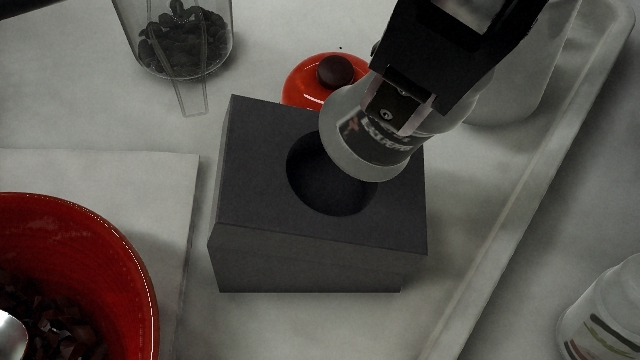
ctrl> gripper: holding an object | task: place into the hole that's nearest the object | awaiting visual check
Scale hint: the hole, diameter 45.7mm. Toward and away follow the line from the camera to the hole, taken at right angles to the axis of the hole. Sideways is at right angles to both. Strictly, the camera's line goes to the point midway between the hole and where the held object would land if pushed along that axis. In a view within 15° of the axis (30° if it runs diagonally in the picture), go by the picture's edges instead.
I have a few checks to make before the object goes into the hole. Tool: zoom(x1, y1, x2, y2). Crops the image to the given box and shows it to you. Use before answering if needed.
zoom(220, 70, 430, 280)
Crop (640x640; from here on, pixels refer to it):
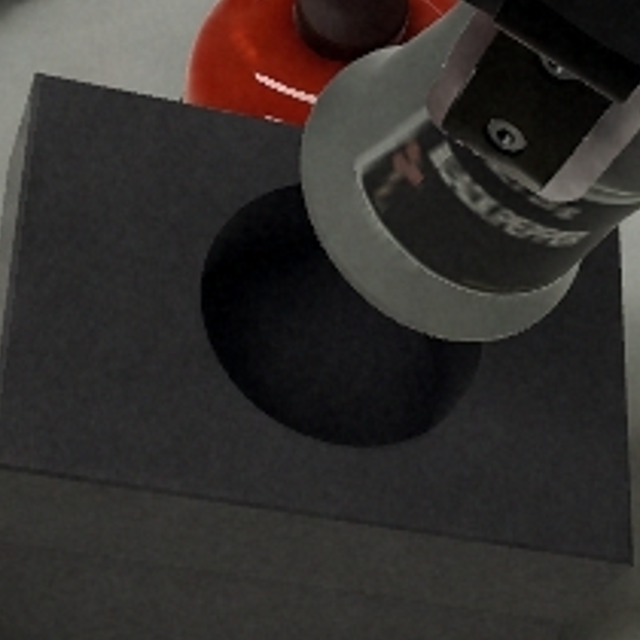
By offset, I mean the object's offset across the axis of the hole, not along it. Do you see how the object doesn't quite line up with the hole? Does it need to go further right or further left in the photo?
It needs to go further left.
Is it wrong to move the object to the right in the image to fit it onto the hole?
Yes
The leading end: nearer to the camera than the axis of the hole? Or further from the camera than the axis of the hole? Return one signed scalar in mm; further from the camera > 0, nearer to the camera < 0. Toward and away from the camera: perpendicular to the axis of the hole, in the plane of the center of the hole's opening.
3
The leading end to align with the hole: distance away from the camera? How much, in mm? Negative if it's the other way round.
-3
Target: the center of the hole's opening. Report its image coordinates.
[344, 310]
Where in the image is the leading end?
[440, 195]
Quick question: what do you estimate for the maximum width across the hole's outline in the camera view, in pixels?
296 px
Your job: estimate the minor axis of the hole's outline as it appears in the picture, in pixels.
248 px
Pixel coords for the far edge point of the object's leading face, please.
[508, 95]
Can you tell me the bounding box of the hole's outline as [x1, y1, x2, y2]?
[200, 182, 482, 446]
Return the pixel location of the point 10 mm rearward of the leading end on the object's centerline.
[476, 165]
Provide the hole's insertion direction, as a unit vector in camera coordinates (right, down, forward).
[-0.28, 0.44, 0.85]
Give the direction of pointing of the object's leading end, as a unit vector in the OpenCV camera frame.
[-0.42, 0.34, 0.84]
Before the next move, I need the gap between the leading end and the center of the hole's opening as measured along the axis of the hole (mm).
34 mm
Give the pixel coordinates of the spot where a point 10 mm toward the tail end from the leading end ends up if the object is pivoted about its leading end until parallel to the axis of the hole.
[466, 158]
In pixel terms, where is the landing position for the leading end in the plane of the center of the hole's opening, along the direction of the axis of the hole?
[364, 305]
